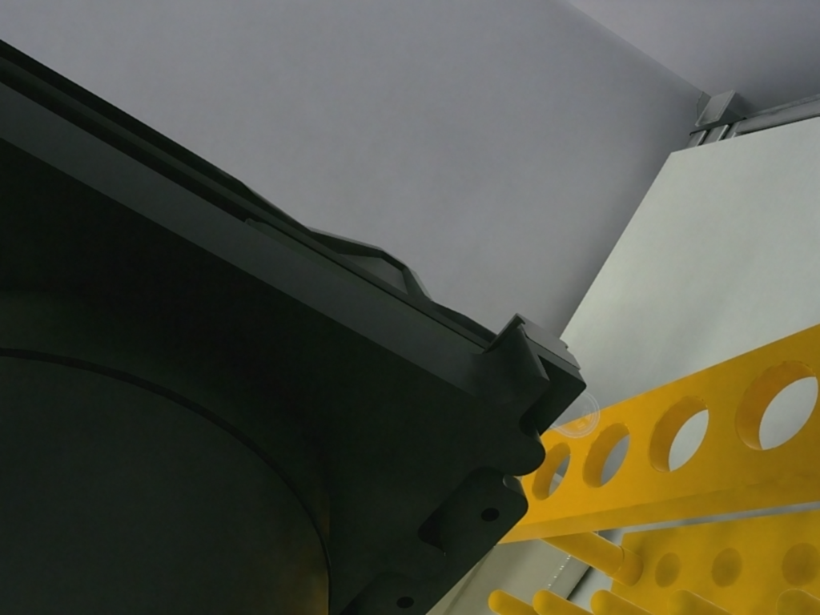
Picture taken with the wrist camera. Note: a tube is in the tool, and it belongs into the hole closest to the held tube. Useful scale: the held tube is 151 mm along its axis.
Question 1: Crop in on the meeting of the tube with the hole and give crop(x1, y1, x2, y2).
crop(530, 390, 690, 550)
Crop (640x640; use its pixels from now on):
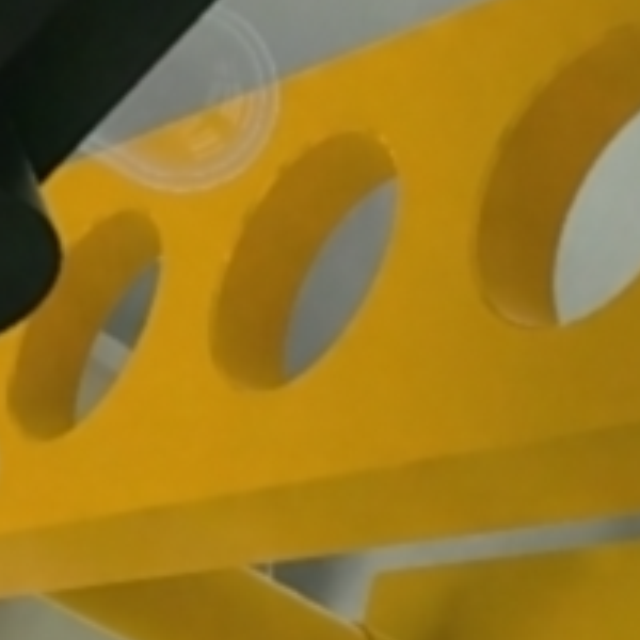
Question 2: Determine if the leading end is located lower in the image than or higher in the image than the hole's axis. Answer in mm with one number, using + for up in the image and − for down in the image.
6.5
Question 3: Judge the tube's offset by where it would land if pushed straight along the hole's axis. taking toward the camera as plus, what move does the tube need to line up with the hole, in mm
-1.9 mm
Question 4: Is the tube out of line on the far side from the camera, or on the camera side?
On the camera side, 1.9 mm.
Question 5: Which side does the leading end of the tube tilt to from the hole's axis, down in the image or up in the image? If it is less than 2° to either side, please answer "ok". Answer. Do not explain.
ok
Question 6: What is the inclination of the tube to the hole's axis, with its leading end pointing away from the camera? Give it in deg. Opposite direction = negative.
12
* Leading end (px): [246, 130]
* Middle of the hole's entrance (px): [300, 257]
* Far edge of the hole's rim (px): [242, 221]
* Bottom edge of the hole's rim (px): [230, 382]
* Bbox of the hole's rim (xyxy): [211, 128, 394, 389]
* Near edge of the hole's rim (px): [364, 296]
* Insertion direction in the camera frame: [0.86, 0.49, 0.14]
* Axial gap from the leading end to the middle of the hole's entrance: 9.8 mm
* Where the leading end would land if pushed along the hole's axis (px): [350, 190]
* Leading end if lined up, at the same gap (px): [196, 198]
